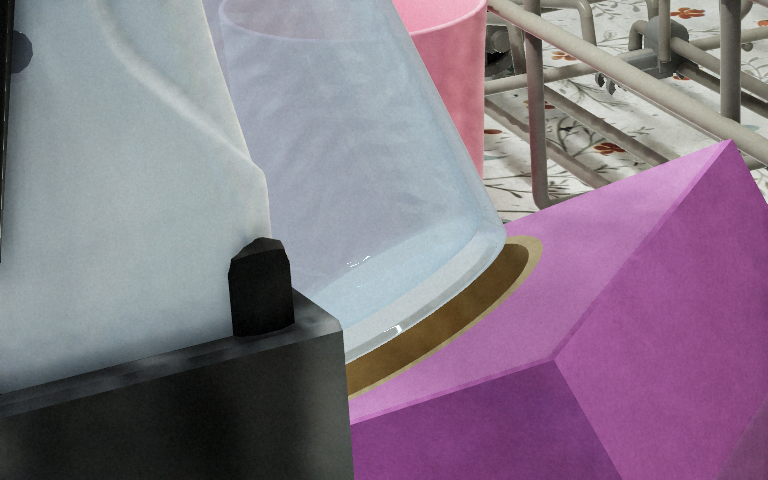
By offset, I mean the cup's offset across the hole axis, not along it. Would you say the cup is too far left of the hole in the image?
No
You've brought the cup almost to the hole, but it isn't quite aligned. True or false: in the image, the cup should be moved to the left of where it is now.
True
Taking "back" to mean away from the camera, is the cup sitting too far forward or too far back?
too far forward
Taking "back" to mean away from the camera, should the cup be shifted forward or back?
back
